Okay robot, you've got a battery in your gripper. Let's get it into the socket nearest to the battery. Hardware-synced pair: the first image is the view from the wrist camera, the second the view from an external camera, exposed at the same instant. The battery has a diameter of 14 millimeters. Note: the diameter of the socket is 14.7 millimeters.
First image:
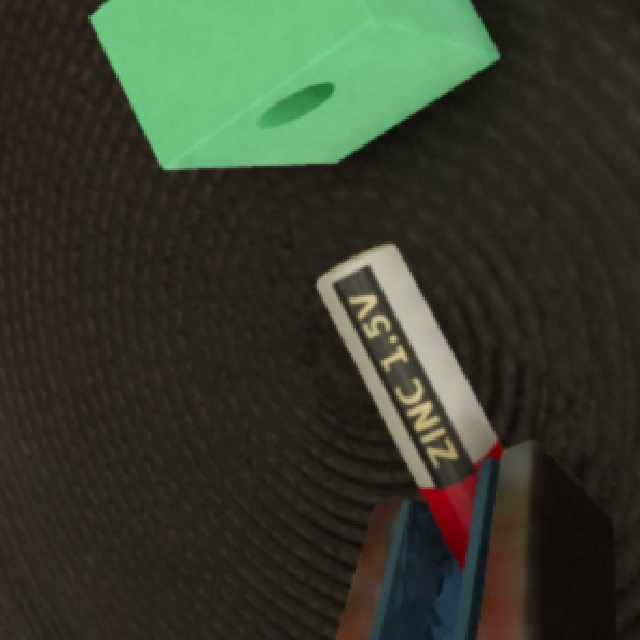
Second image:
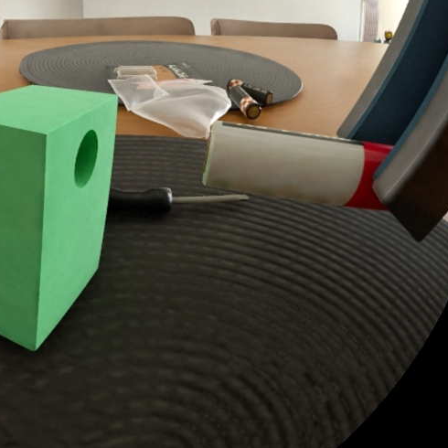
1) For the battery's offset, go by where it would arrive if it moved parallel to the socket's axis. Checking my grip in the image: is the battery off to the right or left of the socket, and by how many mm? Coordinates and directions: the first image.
Left, 3.2 mm

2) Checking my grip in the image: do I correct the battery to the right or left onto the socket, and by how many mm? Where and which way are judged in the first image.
Right, 3.2 mm

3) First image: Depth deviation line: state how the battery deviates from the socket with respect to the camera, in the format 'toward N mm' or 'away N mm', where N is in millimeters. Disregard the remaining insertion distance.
toward 6.2 mm
